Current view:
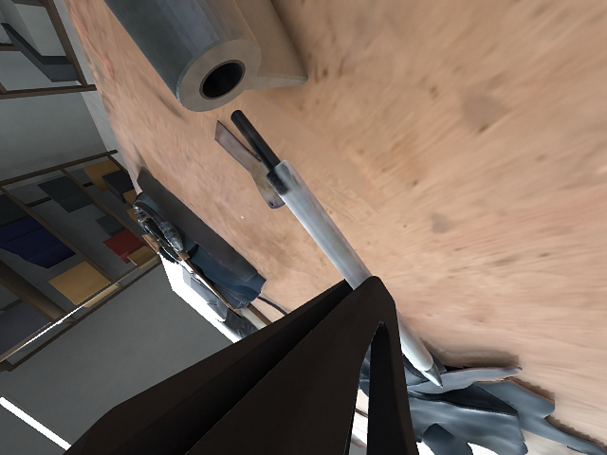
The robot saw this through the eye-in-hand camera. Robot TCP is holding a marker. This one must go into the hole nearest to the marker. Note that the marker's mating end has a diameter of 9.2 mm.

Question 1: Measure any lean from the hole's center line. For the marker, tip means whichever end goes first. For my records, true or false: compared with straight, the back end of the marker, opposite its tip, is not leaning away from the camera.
True
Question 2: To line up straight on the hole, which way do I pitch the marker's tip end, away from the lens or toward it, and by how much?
Toward the lens, 3°
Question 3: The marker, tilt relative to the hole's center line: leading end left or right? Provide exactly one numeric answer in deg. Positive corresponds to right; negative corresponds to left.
-4
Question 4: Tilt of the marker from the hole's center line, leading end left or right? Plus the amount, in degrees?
4° left
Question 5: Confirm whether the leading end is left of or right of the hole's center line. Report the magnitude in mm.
2 mm left
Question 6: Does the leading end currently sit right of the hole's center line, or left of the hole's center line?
left
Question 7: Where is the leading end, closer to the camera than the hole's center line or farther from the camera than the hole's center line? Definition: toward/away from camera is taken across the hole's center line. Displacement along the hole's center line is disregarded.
farther
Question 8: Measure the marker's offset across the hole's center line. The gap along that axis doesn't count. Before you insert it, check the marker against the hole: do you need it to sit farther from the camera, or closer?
Closer
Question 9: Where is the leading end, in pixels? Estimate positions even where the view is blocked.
(234, 113)
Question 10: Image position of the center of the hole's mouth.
(223, 81)
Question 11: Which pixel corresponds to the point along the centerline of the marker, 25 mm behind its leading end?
(288, 184)
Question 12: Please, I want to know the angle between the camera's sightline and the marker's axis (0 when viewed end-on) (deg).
69
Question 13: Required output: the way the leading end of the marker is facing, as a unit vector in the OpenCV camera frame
[-0.60, -0.76, -0.26]
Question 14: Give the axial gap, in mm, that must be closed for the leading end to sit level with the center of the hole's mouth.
7 mm
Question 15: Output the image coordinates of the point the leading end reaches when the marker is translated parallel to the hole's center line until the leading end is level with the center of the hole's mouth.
(218, 89)
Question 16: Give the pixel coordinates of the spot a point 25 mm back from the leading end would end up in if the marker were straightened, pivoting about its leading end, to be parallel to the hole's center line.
(283, 187)
